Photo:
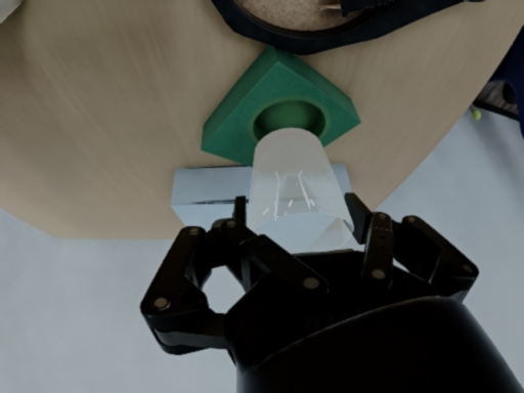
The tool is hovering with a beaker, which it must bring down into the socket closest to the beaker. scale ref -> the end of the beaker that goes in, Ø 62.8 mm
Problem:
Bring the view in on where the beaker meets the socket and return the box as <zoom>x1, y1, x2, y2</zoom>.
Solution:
<zoom>210, 70, 460, 320</zoom>
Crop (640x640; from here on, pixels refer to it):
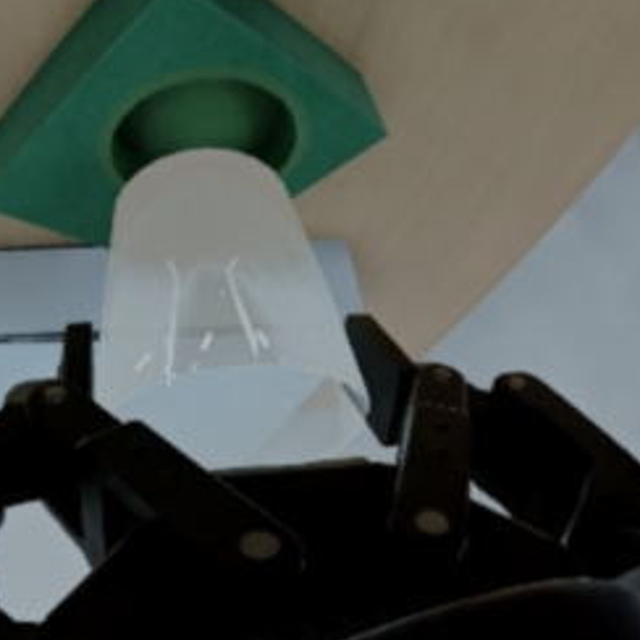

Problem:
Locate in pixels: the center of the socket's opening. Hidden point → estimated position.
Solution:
(204, 147)

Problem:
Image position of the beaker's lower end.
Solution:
(202, 217)

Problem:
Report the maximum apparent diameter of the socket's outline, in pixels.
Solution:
188

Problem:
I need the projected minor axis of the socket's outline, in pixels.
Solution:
124

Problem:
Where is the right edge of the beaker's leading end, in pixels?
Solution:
(289, 204)

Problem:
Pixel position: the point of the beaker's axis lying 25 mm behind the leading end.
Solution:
(210, 273)

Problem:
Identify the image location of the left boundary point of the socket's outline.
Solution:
(112, 164)

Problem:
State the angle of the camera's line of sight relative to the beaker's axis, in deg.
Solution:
45

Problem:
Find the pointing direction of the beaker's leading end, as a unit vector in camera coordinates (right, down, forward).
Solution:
[-0.03, -0.82, 0.58]

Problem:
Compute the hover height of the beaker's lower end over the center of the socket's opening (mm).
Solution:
24.5

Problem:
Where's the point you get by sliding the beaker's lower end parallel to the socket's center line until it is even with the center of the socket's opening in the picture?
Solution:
(193, 163)

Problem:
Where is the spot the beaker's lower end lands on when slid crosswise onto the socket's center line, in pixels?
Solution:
(214, 202)

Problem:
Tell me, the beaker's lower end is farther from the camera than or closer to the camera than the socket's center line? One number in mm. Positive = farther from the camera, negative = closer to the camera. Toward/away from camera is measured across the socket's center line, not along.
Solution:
7.5

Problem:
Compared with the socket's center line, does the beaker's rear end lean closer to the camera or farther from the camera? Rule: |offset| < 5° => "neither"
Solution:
closer

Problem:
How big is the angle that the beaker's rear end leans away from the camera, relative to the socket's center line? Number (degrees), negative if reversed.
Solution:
-10
